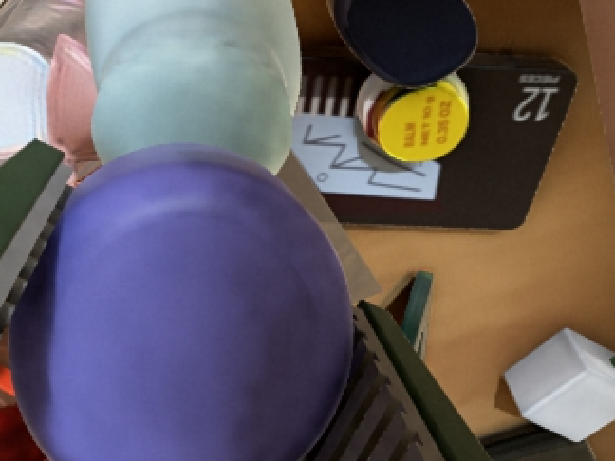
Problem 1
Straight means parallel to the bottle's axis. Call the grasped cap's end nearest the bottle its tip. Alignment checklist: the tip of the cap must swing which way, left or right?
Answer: right
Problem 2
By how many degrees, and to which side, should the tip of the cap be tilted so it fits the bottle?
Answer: 4° to the right
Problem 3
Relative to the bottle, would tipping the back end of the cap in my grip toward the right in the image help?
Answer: No
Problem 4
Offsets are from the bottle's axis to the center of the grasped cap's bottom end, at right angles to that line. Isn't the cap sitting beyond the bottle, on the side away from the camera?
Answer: Yes
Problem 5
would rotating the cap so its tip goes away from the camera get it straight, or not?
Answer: no
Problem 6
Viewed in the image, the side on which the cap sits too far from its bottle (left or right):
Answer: Left
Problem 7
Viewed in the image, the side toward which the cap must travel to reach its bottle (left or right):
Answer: Right
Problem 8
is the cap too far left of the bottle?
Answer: yes
